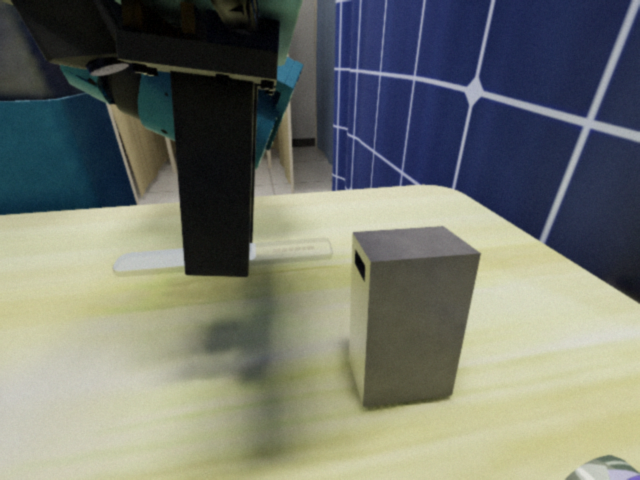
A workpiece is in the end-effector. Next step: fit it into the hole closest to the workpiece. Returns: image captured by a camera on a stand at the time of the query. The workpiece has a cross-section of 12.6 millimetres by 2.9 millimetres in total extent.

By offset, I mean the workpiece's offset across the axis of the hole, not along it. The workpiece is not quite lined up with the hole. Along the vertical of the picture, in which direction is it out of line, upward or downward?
Upward
